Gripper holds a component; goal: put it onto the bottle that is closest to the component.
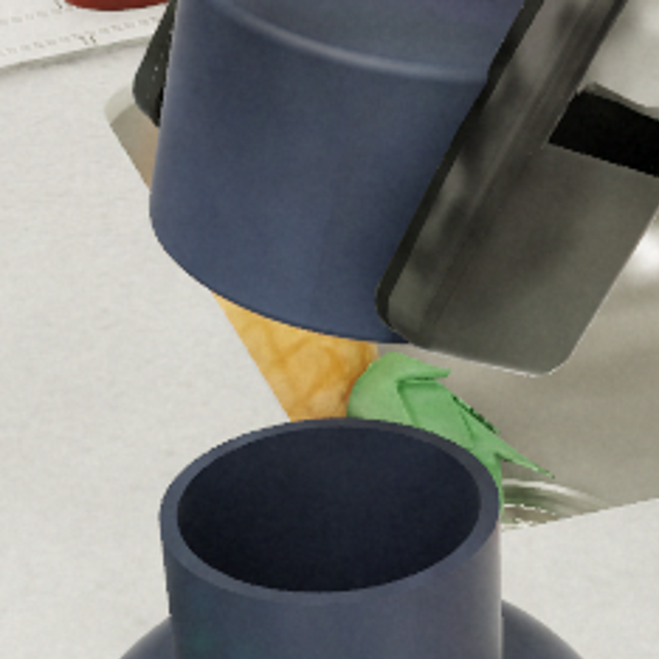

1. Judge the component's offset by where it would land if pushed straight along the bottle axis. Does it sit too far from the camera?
Yes.

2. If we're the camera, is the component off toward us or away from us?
away from us

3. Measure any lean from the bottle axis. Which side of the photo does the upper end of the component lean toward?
The right.

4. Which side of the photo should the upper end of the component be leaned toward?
The left.

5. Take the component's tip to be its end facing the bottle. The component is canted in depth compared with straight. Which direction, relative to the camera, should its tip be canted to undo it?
Toward the camera

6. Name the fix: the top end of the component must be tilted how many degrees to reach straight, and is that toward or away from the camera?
2 degrees away from the camera

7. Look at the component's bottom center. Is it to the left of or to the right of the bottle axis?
Right

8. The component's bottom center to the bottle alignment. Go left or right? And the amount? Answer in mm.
4.6 mm left

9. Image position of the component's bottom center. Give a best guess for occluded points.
(355,237)

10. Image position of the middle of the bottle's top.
(326,505)

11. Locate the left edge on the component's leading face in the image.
(146,212)

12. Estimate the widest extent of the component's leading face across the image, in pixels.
425

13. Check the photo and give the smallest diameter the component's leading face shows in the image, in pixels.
198

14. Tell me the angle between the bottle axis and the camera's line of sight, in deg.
57

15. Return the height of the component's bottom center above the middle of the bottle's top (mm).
30.6

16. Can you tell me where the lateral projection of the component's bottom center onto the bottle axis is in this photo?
(310,251)

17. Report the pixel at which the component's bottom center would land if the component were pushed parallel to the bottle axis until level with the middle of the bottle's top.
(368,491)
